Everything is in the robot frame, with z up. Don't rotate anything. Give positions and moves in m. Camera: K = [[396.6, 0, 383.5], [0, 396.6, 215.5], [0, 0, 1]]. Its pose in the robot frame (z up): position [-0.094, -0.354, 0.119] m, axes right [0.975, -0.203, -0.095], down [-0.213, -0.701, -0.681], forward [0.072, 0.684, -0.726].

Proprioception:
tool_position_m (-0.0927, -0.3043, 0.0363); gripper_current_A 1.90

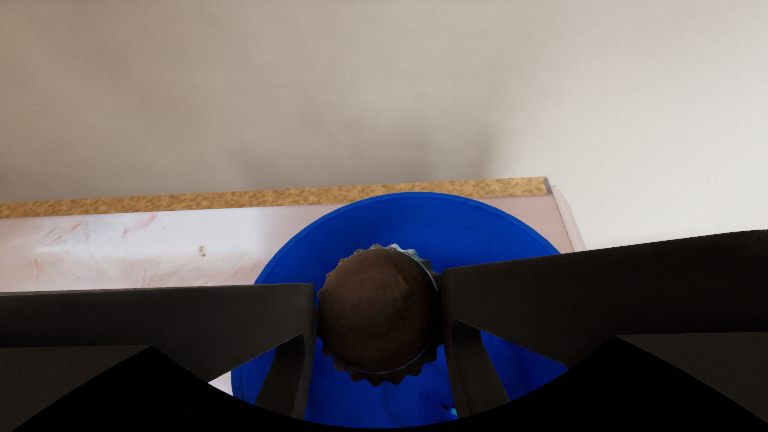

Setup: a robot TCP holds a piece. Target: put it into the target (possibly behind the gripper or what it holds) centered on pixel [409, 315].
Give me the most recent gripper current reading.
1.90 A
